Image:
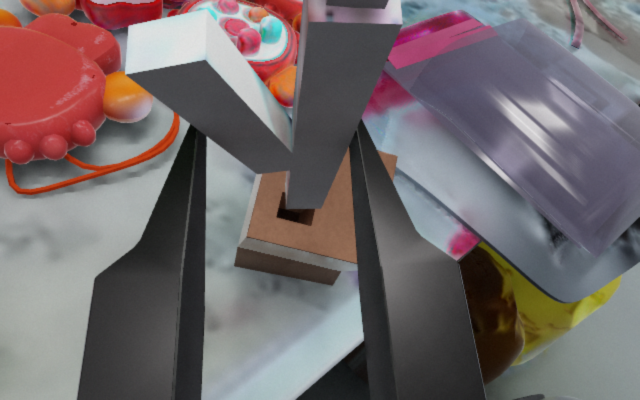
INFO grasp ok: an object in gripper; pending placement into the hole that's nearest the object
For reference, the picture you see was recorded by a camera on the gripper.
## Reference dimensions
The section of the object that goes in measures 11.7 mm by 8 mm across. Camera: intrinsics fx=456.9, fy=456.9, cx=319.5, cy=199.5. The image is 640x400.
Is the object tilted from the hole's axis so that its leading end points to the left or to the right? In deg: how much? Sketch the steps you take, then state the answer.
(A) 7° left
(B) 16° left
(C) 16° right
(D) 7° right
Leading end at (303, 196)
50 mm back along its center line: (323, 133)
If it were straight, that would be at (351, 153)
The difference has a component of 27.4 px to the left
At about 4.66 px/mm, that's 27.4 / 4.66 = 5.9 mm
Its tail end leans asin(5.9 / 50) = 7° that way, so its leading end points to the right
So: D
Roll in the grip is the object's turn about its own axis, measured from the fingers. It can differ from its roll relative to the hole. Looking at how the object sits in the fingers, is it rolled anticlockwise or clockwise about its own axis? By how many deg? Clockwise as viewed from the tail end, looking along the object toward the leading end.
Clockwise, 1°
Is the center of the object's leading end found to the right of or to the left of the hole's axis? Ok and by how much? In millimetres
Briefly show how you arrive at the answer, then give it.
Leading end at (303, 196), hole at (296, 208)
Gap along the axis ≈ 32.0 mm
Pushed straight in, it lands at (286, 211)
Its miss has a component of 10.7 px to the left
Scale that way ≈ 2.6 px/mm
Offset = 10.7 / 2.6 = 4.1 mm
So: Left, 4.1 mm
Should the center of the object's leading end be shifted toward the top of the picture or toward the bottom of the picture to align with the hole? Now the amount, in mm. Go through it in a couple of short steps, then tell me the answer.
Leading end at (303, 196), hole at (296, 208)
Gap along the axis ≈ 32.0 mm
Pushed straight in, it lands at (286, 211)
Its miss has a component of 2.9 px toward the bottom of the picture
Scale that way ≈ 2.6 px/mm
Offset = 2.9 / 2.6 = 1.1 mm
So: Up, 1.1 mm
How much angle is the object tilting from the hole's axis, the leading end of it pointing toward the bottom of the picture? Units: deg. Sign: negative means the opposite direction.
+5
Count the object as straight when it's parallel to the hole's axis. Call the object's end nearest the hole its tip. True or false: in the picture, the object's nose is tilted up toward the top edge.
False
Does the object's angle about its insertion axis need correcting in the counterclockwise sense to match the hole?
No.
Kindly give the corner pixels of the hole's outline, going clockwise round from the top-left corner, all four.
(282, 191), (316, 200), (311, 226), (276, 217)
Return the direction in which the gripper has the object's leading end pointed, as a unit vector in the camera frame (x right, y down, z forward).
[-0.12, 0.25, 0.96]
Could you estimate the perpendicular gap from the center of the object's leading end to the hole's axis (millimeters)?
4.3 mm
